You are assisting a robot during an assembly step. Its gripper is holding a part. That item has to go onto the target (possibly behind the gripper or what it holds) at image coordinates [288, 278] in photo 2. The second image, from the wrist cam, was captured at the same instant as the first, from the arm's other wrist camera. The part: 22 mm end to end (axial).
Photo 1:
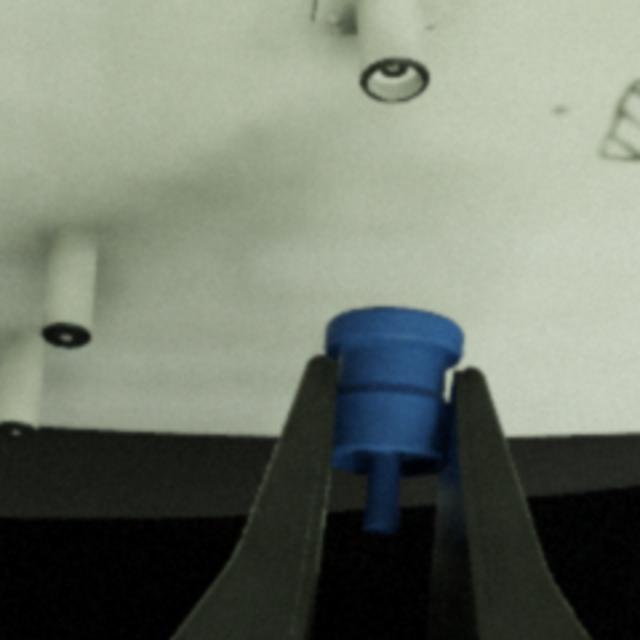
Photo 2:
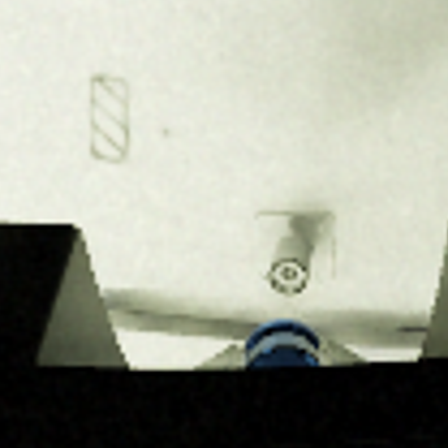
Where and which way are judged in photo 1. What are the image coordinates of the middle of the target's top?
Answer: x=395, y=83

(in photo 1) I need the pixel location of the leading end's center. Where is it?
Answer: x=395, y=327

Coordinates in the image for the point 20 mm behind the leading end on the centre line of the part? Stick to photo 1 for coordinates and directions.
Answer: x=381, y=510

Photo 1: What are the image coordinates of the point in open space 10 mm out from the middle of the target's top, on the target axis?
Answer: x=400, y=150

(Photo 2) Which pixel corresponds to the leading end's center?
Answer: x=283, y=355

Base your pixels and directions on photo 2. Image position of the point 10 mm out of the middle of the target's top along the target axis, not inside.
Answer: x=283, y=298

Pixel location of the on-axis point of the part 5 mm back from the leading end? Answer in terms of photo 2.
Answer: x=284, y=364

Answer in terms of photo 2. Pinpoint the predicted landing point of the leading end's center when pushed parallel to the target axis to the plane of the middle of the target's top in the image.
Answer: x=298, y=279

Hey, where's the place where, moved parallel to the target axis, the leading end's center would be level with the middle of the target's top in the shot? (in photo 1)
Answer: x=377, y=82

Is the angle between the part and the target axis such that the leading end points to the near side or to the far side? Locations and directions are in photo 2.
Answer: Far side

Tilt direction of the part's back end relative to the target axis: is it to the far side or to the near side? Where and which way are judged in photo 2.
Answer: Near side

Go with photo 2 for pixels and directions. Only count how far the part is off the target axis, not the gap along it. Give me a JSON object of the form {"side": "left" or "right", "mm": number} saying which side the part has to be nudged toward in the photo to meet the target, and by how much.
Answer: {"side": "left", "mm": 2}

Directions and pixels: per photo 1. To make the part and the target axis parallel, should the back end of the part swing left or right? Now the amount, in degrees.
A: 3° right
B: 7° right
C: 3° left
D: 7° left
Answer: B
